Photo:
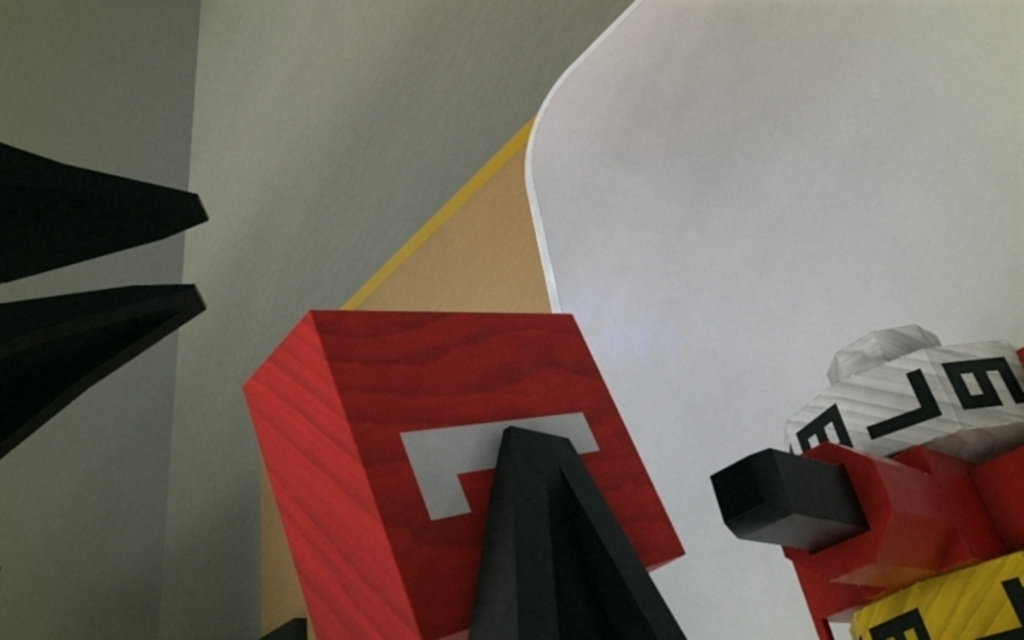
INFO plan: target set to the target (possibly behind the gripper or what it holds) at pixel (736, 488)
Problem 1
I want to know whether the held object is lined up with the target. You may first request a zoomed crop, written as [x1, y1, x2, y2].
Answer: [400, 170, 870, 640]
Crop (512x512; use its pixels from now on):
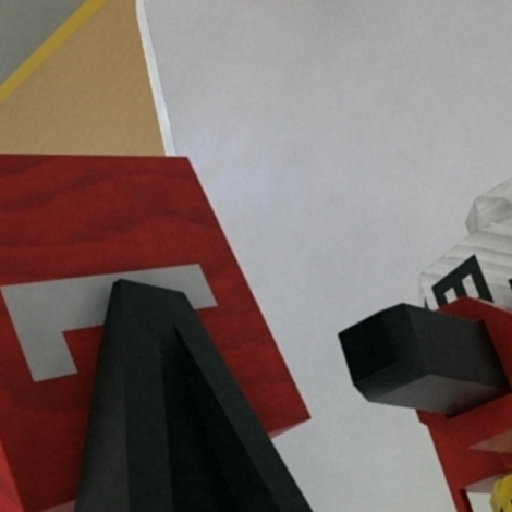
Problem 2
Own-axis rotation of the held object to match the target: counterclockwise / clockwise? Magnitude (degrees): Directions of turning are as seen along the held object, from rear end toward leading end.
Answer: clockwise, 6 degrees
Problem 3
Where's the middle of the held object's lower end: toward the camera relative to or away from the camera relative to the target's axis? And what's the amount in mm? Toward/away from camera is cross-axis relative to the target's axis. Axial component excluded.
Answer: away, 8.0 mm
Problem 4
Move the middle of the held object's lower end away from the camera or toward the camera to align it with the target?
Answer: toward
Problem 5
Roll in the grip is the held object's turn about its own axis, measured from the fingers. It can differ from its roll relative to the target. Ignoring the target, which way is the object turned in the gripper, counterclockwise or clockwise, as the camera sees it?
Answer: It's turned counterclockwise in the gripper.
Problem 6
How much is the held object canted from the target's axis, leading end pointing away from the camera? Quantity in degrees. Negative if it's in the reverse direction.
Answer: 8
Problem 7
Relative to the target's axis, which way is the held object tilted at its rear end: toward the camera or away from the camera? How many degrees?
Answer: toward, 8 degrees
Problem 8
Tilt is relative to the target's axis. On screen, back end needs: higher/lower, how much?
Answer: Higher, 14°
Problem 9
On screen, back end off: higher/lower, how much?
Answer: Lower, 14°
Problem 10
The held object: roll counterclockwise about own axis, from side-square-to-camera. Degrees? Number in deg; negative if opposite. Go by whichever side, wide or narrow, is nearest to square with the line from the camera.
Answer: 18
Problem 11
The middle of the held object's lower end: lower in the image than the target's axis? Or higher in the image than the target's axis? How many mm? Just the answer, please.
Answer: higher, 0.5 mm
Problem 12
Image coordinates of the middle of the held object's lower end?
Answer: x=201, y=309
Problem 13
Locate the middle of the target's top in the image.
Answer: x=366, y=347
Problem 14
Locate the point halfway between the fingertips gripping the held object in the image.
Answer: x=85, y=314
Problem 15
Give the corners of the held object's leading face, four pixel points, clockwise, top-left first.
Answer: x=109, y=219, x=188, y=155, x=313, y=418, x=214, y=467
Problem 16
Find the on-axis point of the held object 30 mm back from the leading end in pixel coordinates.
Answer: x=41, y=336
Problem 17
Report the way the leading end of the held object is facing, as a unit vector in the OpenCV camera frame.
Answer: [0.70, 0.00, 0.72]
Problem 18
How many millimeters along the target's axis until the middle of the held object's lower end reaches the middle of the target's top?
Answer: 28.1 mm
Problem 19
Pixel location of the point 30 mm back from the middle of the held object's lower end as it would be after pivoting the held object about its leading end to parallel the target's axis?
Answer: x=28, y=273
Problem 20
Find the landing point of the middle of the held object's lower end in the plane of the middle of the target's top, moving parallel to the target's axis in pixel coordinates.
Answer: x=326, y=335
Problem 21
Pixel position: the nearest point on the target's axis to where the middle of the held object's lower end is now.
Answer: x=240, y=321
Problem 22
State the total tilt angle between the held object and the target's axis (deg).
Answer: 16 degrees
